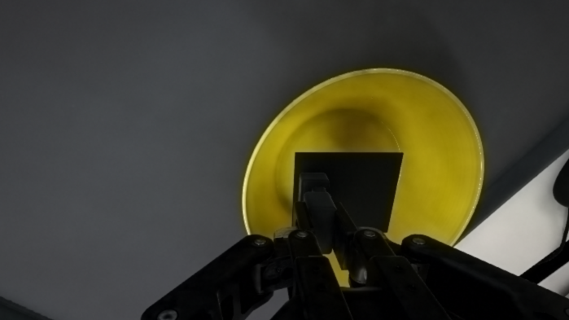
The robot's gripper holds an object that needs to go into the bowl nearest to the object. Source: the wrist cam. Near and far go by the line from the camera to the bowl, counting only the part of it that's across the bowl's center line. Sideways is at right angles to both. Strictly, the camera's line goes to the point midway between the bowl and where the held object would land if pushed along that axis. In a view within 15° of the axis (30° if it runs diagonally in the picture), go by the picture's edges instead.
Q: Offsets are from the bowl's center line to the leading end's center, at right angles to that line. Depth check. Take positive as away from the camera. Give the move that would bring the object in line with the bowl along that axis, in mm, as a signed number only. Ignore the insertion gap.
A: +18
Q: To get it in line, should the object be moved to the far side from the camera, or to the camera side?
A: To the far side from the camera, 18 mm.
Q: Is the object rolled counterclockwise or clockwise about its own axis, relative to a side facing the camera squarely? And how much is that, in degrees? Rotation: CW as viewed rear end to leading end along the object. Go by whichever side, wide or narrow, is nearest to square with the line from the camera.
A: clockwise, 33 deg
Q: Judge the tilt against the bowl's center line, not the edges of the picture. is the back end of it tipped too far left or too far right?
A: left
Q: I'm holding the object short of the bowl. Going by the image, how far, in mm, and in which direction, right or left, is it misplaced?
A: 7 mm, left
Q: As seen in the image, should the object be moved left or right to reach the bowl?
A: Right
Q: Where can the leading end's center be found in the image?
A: (343, 194)
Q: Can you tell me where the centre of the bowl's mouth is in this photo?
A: (364, 201)
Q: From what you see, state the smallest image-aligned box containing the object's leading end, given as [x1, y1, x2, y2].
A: [291, 151, 402, 231]
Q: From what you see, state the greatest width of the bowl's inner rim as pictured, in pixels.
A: 246 px
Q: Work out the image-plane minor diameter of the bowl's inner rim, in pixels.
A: 208 px
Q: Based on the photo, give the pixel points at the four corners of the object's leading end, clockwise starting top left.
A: (294, 151), (402, 152), (386, 231), (291, 231)
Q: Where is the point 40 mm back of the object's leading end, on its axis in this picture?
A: (359, 222)
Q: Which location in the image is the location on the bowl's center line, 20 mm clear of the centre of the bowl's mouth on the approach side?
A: (375, 213)
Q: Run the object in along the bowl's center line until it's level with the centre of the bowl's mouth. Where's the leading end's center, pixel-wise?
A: (341, 192)
